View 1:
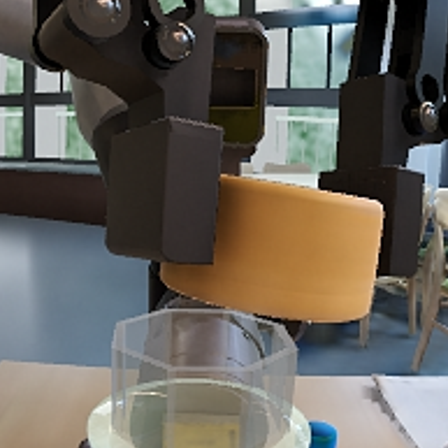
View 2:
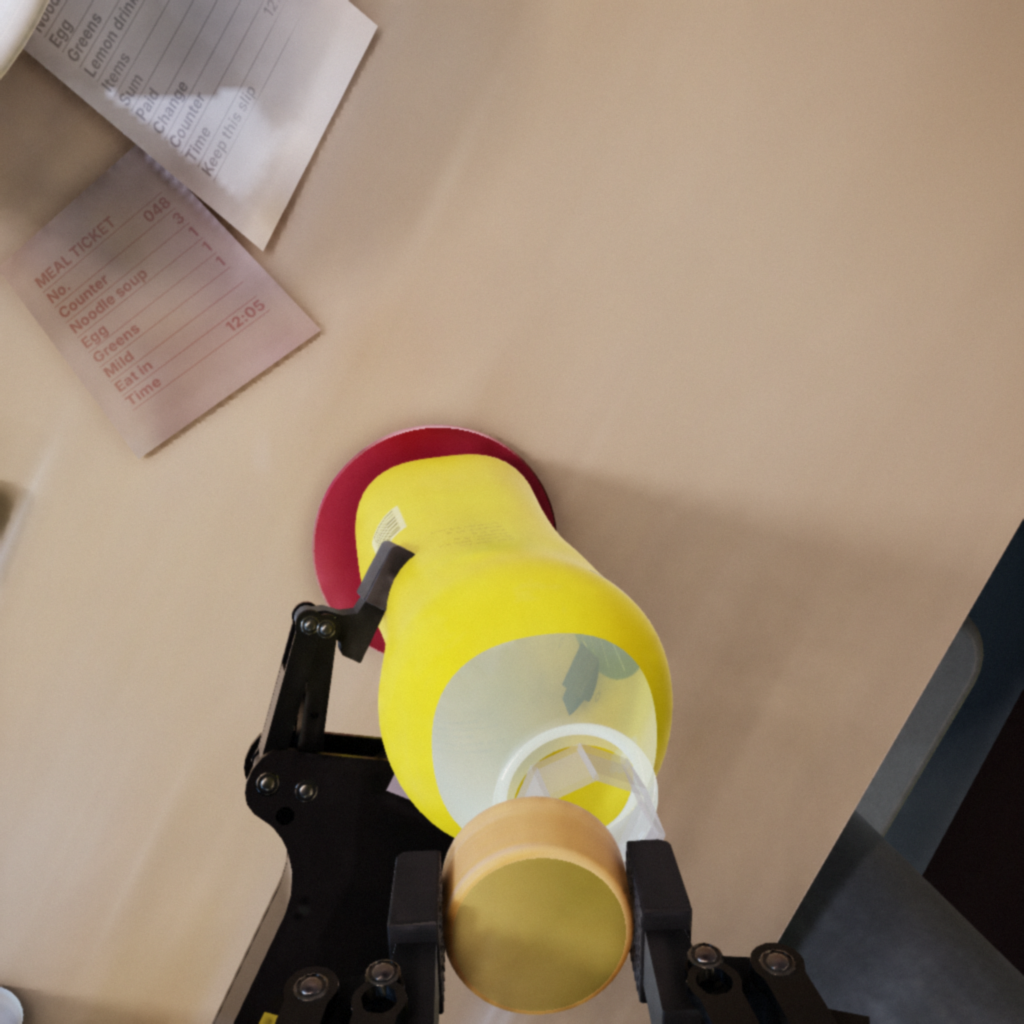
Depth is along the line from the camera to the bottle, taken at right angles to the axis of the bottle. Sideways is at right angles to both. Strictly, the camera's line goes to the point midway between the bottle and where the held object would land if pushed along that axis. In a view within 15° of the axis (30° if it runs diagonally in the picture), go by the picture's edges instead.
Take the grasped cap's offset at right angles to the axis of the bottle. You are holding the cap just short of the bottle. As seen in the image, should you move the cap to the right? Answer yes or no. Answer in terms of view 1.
No
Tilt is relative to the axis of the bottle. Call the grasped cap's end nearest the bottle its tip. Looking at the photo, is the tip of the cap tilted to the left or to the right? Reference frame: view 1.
To the left.
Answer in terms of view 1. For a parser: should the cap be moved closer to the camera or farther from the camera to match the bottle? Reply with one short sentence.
It should be moved closer to the camera.
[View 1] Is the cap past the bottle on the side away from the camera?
Yes
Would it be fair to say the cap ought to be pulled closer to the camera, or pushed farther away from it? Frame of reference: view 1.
pulled
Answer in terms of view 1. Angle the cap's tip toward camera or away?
away
